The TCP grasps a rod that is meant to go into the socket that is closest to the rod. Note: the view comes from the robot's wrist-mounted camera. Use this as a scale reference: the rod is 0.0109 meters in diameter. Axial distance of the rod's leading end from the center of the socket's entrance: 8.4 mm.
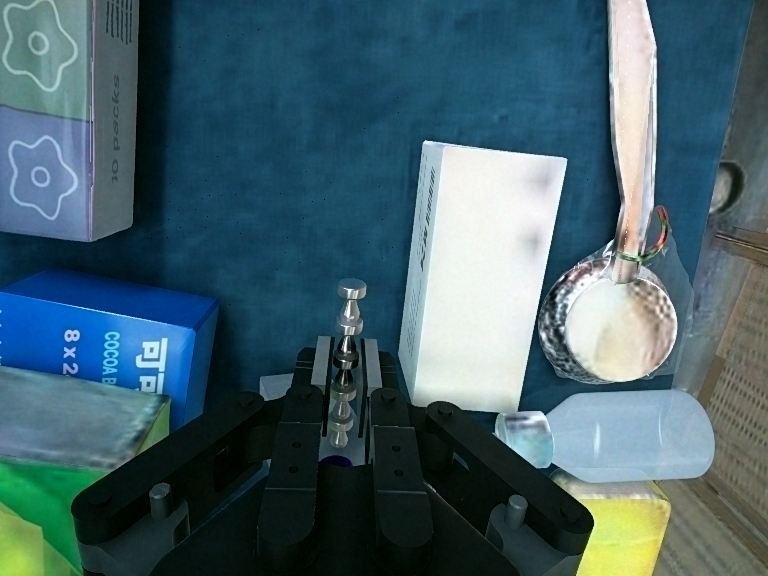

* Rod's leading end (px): (338, 444)
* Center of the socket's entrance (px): (335, 465)
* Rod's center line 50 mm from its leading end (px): (346, 347)
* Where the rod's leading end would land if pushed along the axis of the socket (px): (337, 460)
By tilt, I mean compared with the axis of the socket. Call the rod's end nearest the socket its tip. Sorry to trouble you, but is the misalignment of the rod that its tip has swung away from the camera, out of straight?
Yes
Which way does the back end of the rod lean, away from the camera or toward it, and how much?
Toward the camera, 8 degrees.
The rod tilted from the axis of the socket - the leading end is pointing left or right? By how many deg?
Left, 1°
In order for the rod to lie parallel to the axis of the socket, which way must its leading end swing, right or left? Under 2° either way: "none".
none
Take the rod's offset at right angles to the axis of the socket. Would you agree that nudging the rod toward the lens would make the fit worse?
No
